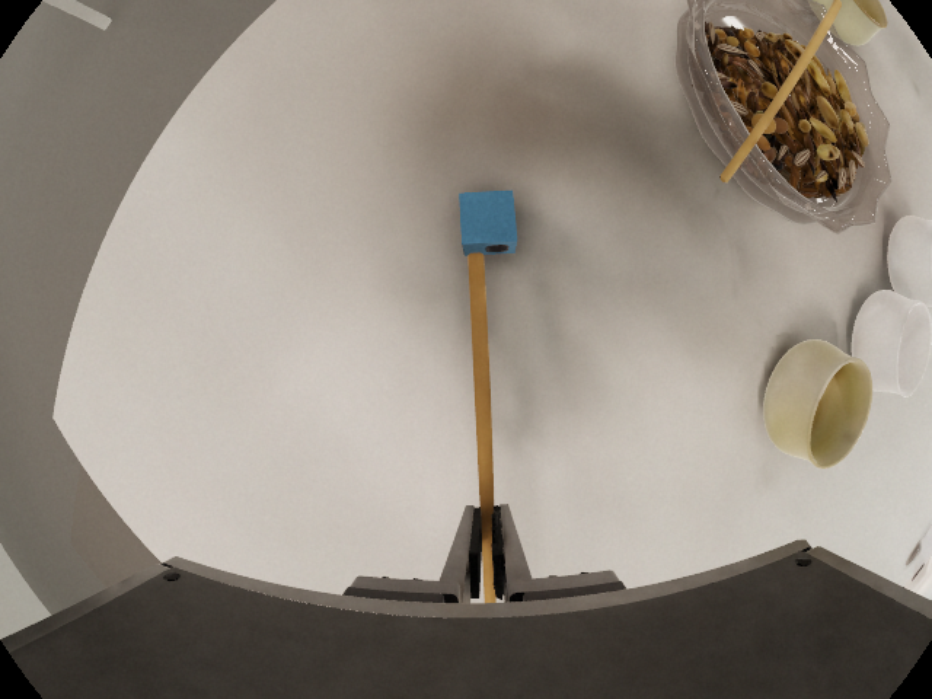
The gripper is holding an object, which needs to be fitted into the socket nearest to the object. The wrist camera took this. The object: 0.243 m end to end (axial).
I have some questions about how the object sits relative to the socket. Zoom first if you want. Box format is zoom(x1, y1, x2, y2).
zoom(400, 190, 550, 340)
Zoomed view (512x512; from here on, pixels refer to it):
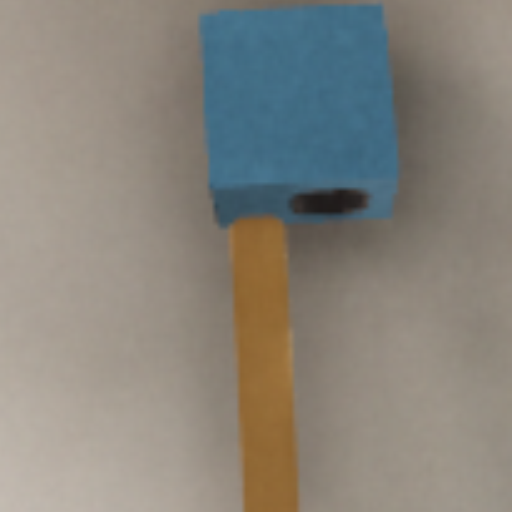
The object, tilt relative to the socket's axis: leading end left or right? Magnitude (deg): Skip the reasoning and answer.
Right, 0.4°
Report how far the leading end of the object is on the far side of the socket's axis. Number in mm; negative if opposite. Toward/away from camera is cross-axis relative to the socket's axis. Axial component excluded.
-3.6
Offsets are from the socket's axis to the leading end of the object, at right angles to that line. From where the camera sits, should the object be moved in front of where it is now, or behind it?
behind
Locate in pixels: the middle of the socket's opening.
[330, 202]
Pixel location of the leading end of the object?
[257, 221]
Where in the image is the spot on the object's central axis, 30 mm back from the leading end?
[269, 457]
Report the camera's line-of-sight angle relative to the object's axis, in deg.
75.7°
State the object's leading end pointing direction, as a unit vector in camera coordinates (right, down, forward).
[-0.05, -1.00, 0.00]
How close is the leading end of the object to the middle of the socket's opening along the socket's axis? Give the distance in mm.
3.2 mm
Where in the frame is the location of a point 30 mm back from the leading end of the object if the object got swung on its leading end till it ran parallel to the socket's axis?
[270, 455]
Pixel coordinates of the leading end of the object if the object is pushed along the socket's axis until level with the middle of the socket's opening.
[255, 198]
